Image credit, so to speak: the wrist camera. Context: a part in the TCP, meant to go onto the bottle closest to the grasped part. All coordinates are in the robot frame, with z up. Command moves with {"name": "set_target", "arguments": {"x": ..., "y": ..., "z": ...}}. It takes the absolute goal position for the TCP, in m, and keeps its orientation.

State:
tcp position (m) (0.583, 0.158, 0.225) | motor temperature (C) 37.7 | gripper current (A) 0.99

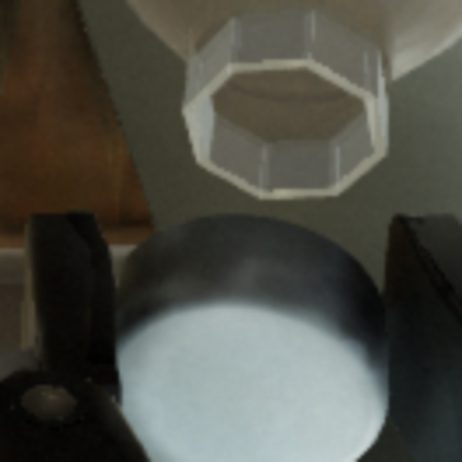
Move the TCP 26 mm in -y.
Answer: {"name": "set_target", "arguments": {"x": 0.583, "y": 0.132, "z": 0.225}}
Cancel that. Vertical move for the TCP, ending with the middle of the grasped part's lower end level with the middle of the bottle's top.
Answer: {"name": "set_target", "arguments": {"x": 0.583, "y": 0.158, "z": 0.199}}
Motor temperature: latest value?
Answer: 37.7 C
